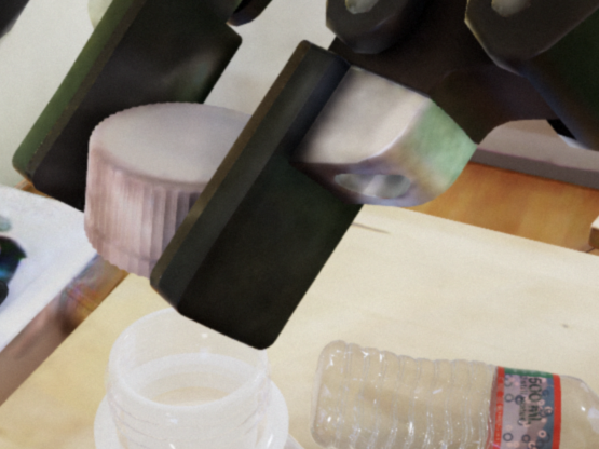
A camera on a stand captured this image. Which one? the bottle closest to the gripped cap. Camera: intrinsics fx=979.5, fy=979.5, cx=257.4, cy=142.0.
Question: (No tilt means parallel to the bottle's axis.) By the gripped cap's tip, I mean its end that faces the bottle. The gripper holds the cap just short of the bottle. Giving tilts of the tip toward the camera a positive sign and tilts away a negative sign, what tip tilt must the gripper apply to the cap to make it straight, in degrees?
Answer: -4°
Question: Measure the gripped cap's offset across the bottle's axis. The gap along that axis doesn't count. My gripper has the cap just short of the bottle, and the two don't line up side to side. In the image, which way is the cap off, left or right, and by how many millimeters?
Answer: Right, 1.1 mm
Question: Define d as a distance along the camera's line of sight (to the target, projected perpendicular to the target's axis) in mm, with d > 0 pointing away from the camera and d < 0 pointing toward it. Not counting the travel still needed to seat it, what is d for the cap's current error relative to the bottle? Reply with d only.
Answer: 3.8
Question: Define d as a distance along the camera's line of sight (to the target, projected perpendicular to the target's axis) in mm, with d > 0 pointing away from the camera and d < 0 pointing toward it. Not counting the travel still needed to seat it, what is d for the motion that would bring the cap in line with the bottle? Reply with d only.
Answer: -3.8
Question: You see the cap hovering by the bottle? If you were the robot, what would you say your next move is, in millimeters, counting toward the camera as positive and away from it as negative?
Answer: +3.8 mm
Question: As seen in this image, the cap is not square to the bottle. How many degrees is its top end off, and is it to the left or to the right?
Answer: 7 degrees, to the right
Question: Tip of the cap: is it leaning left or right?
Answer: Left.
